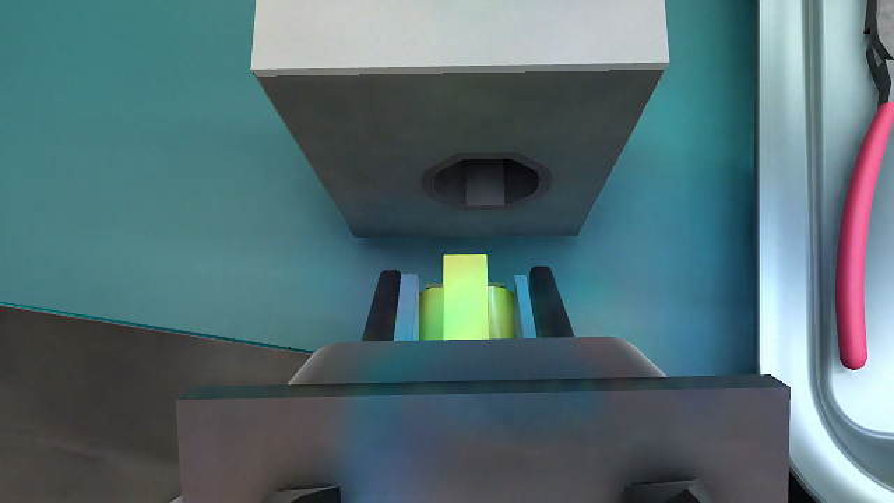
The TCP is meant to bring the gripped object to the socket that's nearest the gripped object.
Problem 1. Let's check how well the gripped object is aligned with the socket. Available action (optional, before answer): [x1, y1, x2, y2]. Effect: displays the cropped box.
[250, 0, 590, 340]
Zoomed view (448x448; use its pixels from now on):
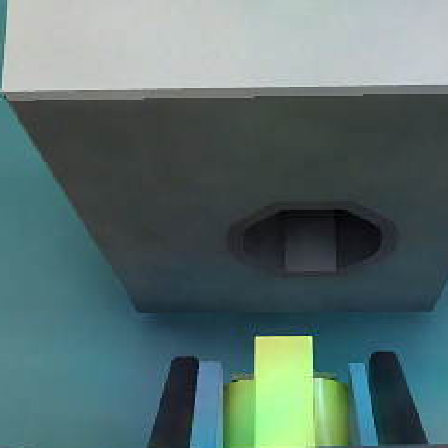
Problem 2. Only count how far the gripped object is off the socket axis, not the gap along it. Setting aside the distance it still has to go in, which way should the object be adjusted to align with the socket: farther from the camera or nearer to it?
Farther
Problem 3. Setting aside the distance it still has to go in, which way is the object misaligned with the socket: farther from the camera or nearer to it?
Nearer
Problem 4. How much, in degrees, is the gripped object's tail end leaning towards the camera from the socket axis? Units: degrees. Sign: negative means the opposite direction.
10
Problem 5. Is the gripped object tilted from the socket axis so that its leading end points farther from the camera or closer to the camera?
Farther
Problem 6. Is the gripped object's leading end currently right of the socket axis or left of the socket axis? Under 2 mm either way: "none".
Left
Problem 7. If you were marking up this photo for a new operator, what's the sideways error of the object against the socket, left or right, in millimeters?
Left, 4.3 mm
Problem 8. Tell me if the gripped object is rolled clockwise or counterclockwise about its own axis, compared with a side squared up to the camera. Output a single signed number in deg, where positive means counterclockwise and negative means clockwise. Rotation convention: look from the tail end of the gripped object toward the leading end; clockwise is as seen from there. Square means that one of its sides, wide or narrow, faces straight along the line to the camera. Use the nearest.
0
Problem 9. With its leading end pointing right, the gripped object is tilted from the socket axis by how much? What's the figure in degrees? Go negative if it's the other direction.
-1
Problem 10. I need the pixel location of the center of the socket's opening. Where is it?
(311, 243)
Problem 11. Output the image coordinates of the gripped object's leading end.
(284, 369)
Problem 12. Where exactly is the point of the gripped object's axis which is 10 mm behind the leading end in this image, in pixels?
(285, 433)
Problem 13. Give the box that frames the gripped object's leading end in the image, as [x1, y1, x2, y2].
[254, 333, 312, 399]
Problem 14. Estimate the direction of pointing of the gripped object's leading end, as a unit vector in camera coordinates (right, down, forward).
[0.00, -0.91, 0.42]
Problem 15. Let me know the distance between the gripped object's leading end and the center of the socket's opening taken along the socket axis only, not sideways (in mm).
22.2 mm
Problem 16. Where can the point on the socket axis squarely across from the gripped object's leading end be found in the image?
(313, 377)
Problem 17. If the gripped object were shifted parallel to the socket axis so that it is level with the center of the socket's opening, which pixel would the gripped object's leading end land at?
(284, 229)
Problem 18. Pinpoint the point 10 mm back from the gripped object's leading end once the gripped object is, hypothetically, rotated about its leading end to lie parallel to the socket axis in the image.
(285, 436)
